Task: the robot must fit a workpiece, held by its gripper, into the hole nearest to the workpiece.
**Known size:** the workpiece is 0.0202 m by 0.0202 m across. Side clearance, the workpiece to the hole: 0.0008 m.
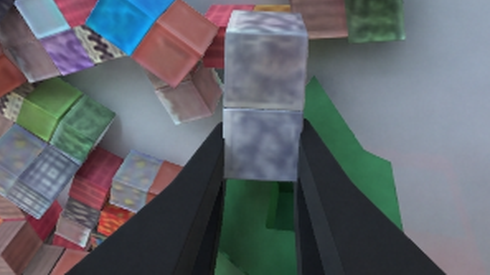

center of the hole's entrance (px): (305, 197)

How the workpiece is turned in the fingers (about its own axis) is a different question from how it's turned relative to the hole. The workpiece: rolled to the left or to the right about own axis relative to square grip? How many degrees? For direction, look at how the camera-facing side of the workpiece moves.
1° right
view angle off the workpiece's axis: 54°

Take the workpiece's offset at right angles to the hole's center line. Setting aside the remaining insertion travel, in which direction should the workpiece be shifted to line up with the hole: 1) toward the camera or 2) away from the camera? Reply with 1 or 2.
2

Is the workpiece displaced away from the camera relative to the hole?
No
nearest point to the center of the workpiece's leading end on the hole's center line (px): (301, 148)

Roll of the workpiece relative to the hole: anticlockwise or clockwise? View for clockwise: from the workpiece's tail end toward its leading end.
anticlockwise

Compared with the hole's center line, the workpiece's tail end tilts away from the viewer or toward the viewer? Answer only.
away

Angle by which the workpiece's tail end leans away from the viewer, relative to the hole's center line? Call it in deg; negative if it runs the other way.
10
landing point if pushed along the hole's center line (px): (267, 204)

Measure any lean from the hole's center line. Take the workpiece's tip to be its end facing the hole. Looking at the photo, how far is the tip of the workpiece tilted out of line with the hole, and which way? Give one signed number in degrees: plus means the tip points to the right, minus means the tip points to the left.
-9°

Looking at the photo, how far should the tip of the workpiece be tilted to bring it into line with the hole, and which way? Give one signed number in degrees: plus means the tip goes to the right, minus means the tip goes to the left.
9°
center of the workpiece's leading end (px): (260, 156)
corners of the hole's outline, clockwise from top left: (275, 165), (341, 169), (343, 236), (264, 228)
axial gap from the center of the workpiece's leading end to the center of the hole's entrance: 19.3 mm
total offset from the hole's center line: 11.8 mm
